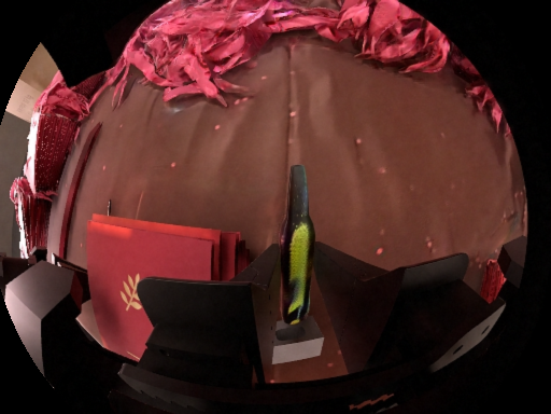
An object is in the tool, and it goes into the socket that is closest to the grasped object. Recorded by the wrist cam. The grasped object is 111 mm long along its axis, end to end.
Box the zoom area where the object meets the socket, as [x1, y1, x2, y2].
[230, 240, 360, 370]
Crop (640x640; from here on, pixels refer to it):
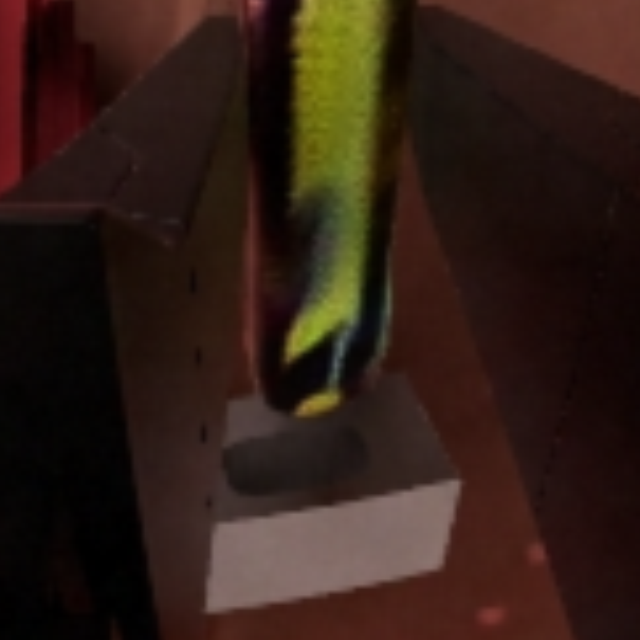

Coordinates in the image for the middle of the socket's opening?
(296,459)

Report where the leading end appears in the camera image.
(313,402)

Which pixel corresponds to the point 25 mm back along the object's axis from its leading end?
(319,299)

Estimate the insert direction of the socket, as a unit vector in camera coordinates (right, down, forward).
[0.01, 0.98, 0.21]

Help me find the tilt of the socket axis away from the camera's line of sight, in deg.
41

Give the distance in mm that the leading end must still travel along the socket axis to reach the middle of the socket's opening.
1.0 mm

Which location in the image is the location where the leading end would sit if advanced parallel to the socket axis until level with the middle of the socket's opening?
(313,406)

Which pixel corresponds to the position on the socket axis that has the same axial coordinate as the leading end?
(296,455)

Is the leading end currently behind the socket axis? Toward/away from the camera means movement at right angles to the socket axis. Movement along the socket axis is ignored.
Yes

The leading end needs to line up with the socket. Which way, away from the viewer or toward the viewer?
Toward

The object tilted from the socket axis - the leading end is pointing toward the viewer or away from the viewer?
Away

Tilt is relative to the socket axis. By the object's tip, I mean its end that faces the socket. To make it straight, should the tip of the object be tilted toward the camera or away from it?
The tip should be tilted 11° toward the camera.

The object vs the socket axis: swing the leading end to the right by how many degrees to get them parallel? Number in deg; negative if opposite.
0
